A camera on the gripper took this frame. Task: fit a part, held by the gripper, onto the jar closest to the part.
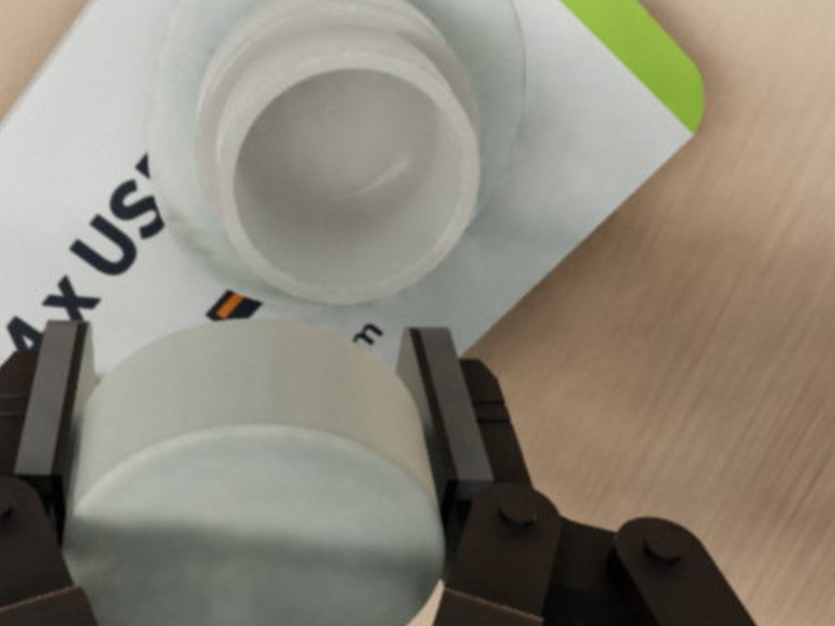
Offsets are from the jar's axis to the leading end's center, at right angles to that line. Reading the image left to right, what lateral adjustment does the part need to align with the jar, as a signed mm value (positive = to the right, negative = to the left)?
+21.5 mm

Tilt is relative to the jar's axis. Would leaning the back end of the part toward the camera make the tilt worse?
No

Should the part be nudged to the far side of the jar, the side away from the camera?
No

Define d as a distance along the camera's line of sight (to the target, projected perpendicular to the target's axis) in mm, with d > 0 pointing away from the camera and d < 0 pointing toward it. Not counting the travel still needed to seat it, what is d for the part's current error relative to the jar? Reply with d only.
28.2
